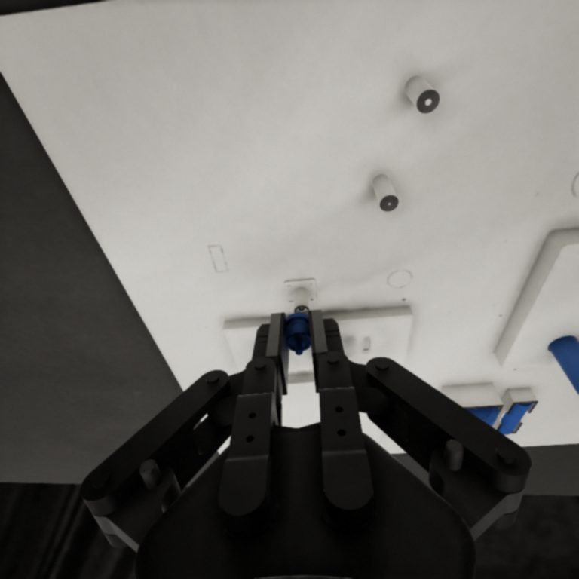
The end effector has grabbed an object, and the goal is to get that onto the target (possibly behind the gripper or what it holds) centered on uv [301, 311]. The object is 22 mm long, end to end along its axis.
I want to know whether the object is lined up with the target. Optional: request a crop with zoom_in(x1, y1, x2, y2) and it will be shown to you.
zoom_in(250, 260, 360, 370)
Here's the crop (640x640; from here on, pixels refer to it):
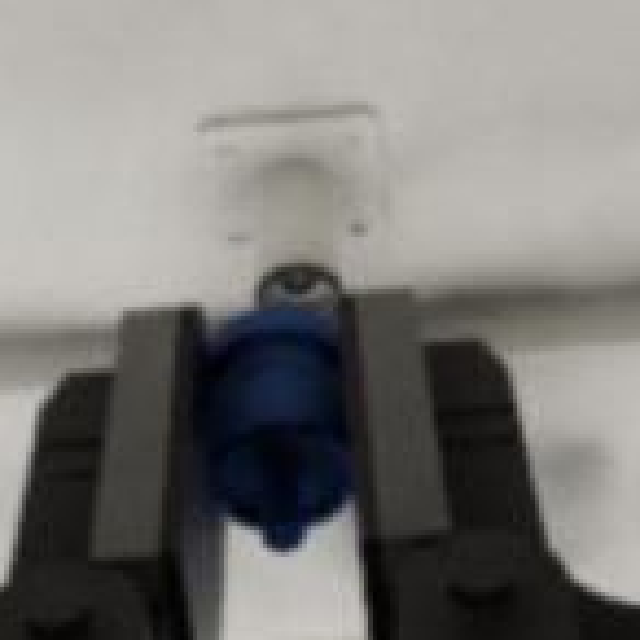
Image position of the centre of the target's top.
[299, 298]
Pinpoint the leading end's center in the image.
[278, 364]
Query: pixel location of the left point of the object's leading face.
[198, 368]
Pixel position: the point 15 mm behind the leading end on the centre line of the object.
[282, 479]
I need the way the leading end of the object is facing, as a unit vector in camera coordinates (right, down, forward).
[-0.01, -0.57, 0.82]
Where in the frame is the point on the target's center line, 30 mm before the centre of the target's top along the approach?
[312, 558]
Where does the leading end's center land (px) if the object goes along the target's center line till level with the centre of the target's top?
[274, 278]
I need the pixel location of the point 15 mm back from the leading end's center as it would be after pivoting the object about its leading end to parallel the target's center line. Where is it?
[283, 498]
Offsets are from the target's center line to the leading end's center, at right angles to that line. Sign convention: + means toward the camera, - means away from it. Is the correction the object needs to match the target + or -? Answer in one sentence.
The correction is -.
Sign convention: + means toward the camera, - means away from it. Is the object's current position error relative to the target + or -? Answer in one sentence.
The error is +.
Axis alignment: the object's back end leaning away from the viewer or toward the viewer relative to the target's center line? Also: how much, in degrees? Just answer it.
8.8° toward
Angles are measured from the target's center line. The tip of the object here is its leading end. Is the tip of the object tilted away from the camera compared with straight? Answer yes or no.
yes
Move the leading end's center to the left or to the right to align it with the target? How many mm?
2.2 mm right
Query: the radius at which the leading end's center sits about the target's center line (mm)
3.7
